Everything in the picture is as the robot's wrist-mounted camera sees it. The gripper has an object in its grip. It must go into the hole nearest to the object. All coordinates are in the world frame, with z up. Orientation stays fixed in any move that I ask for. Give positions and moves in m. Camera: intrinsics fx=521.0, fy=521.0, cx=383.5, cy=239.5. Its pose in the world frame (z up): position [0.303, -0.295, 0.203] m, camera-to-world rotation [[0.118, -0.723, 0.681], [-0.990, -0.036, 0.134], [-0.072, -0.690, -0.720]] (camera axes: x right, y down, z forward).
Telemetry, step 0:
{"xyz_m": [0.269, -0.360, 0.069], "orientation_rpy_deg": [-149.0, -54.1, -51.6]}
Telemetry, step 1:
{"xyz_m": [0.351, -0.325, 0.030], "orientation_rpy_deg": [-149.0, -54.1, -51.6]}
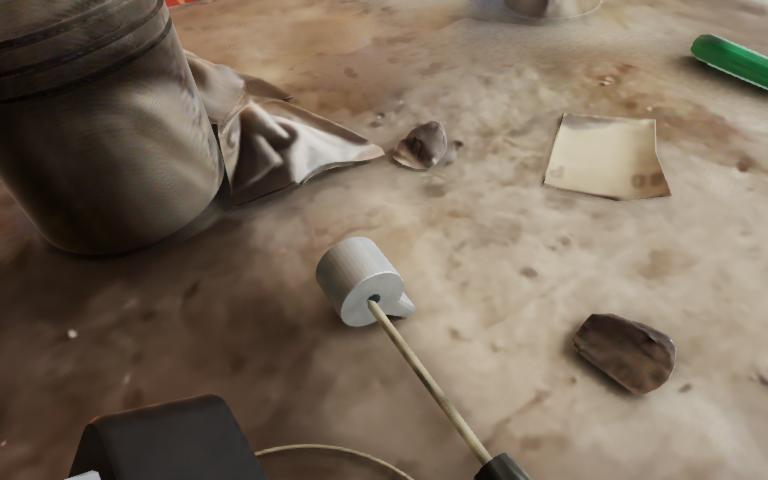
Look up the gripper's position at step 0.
[0.269, -0.360, 0.069]
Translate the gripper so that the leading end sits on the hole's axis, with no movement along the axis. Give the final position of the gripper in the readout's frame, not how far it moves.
[0.353, -0.328, 0.024]
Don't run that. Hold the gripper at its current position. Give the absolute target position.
[0.351, -0.325, 0.030]
